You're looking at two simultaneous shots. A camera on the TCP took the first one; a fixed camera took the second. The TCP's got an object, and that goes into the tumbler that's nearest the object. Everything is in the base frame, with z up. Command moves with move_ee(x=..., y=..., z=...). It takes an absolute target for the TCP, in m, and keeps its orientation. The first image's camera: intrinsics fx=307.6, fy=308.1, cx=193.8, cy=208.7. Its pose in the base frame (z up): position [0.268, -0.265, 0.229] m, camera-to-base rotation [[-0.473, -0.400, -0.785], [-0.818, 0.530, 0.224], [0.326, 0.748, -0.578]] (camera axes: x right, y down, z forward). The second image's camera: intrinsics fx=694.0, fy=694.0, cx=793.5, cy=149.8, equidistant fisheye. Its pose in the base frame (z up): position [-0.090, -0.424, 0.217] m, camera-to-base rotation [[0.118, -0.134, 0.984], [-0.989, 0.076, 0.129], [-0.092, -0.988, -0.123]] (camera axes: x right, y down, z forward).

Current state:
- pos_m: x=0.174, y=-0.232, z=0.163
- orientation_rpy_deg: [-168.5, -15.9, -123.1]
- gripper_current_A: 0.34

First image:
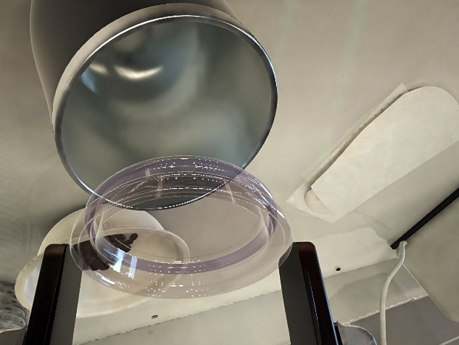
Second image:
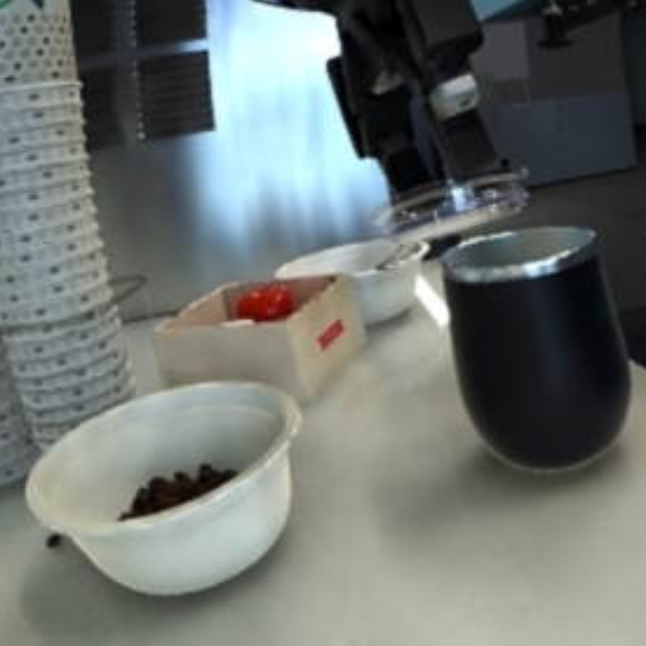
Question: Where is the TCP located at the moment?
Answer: x=0.174, y=-0.232, z=0.163

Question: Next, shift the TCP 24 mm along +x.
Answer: move_ee(x=0.198, y=-0.232, z=0.163)
